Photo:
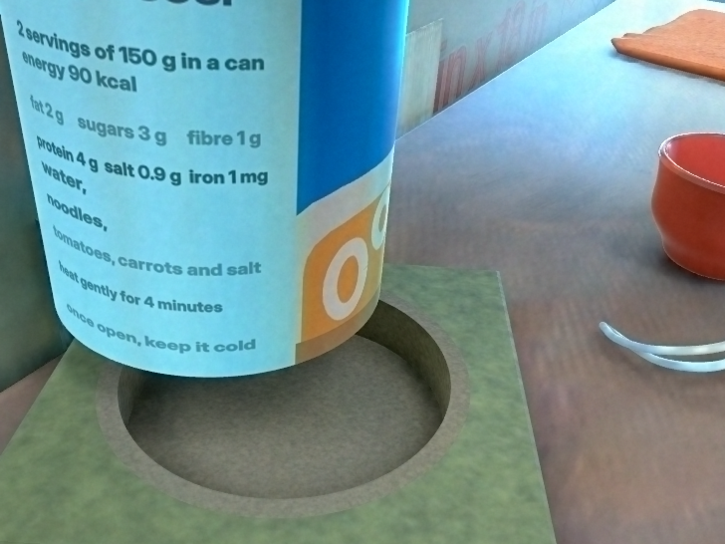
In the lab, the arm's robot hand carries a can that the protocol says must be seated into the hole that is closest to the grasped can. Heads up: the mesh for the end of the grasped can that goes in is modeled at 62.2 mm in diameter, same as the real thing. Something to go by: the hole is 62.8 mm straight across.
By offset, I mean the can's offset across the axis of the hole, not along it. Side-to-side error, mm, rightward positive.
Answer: -12 mm
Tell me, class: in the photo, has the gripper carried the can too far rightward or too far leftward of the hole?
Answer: It has carried it too far leftward.
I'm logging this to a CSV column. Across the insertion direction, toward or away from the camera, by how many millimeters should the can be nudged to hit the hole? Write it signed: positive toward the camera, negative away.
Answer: 15
